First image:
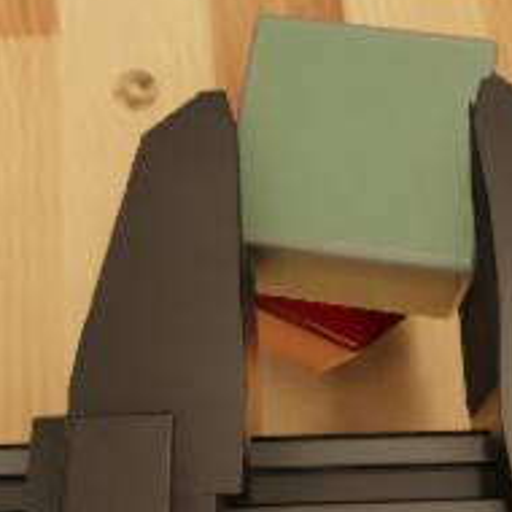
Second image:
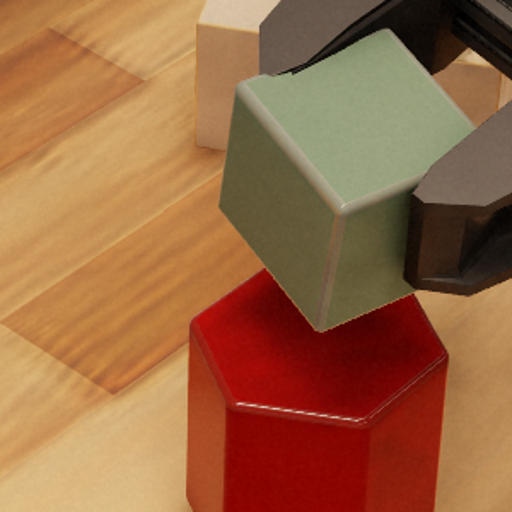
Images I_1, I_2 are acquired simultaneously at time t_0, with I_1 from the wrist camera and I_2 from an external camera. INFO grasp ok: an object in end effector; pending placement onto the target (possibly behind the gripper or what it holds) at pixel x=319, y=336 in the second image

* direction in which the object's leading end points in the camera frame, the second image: [-0.14, 0.64, 0.75]
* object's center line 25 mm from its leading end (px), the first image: (357, 143)
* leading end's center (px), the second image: (341, 240)
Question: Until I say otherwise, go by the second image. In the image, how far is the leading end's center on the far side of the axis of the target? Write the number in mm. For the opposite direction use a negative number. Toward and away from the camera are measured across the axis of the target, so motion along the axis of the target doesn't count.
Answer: 2
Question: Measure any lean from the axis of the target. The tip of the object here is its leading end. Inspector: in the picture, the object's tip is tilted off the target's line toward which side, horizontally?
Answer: Left
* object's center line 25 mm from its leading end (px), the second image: (364, 131)
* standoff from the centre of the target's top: 18 mm
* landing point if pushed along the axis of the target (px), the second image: (336, 327)
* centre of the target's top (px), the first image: (340, 213)
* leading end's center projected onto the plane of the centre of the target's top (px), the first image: (340, 235)
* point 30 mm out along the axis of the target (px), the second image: (327, 190)
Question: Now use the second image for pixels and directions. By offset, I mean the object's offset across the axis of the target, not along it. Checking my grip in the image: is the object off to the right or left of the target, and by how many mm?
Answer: Right, 3 mm
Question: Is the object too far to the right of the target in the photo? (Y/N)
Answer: Y
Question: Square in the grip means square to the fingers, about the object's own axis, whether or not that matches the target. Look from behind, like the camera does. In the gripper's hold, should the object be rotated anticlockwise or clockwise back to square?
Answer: It should be rotated anticlockwise by 10 degrees.
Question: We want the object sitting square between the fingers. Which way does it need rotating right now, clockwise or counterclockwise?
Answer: It needs rotating counterclockwise, by 10°.
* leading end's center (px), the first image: (359, 205)
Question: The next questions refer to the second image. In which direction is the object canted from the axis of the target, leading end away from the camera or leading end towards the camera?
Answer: away
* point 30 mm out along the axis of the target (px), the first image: (375, 155)
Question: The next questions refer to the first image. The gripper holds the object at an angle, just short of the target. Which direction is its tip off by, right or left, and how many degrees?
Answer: Right, 10 degrees
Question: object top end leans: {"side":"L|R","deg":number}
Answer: {"side":"L","deg":10}
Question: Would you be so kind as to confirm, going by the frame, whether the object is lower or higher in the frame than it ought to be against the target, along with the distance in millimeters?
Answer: Lower, 4 mm
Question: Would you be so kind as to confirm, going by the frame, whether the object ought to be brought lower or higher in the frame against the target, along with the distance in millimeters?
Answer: Higher, 4 mm
